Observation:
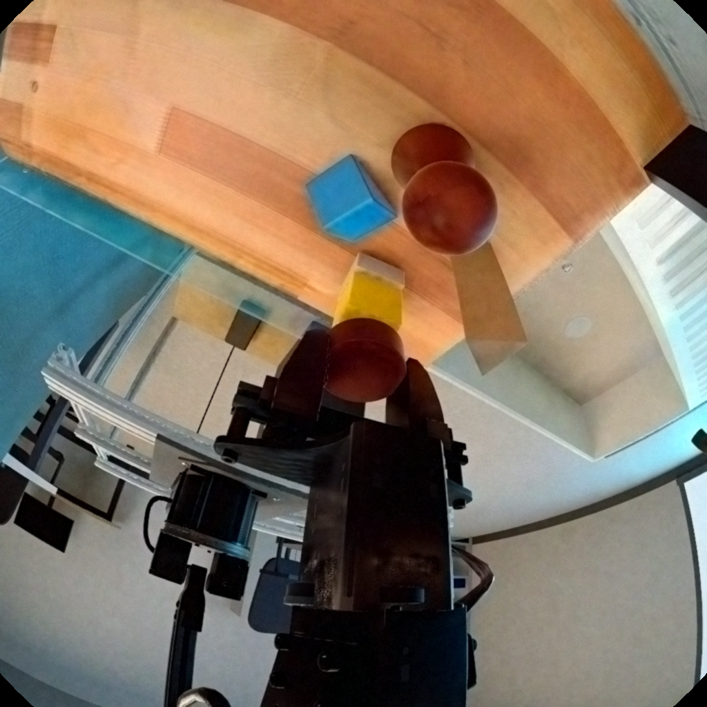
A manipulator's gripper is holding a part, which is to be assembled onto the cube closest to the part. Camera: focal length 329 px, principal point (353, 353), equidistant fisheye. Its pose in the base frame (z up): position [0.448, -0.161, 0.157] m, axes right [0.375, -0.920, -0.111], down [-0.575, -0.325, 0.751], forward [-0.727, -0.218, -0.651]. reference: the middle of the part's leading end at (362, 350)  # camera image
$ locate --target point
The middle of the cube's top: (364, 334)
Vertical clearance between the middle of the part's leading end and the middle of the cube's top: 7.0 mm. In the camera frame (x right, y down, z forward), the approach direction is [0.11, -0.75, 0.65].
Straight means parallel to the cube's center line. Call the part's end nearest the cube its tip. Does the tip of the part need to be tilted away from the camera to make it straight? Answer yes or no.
no
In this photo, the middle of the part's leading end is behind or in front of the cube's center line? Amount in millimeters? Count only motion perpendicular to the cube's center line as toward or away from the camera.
behind, 4.7 mm
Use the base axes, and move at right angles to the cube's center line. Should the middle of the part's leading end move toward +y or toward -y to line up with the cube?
+y
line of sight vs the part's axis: 40 deg
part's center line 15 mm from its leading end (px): (361, 372)
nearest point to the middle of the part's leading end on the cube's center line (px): (362, 344)
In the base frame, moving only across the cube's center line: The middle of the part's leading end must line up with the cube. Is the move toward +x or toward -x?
+x
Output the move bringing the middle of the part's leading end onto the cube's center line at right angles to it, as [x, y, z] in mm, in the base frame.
[4.4, 1.8, 0.0]
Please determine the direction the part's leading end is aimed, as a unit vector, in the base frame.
[-0.16, 0.01, -0.99]
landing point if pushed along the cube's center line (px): (363, 340)
